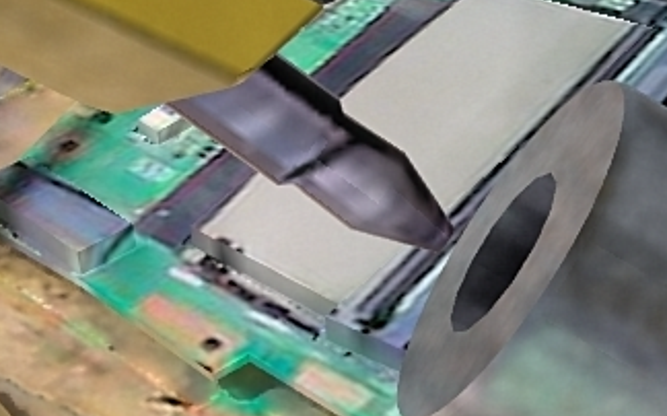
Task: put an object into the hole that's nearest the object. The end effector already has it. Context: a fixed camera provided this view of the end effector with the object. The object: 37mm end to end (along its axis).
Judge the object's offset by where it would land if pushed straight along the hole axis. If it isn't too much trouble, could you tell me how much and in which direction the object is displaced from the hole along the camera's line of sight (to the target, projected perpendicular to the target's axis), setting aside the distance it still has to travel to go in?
1.3 mm toward the camera

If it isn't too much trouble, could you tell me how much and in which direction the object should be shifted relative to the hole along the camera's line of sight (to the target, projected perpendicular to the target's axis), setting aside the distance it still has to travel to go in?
1.3 mm away from the camera

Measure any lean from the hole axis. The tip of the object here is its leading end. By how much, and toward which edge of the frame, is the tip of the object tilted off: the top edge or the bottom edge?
6° toward the bottom edge

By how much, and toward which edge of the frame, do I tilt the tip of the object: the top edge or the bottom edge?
6° toward the top edge

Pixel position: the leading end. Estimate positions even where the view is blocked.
(445, 239)

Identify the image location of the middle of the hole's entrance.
(501, 253)

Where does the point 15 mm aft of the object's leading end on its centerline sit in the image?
(257, 105)

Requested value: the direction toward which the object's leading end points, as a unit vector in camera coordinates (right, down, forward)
[0.82, 0.55, 0.12]

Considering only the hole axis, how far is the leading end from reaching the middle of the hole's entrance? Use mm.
4.0 mm

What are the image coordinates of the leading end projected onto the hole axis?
(449, 223)

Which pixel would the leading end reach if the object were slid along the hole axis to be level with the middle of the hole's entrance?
(497, 269)
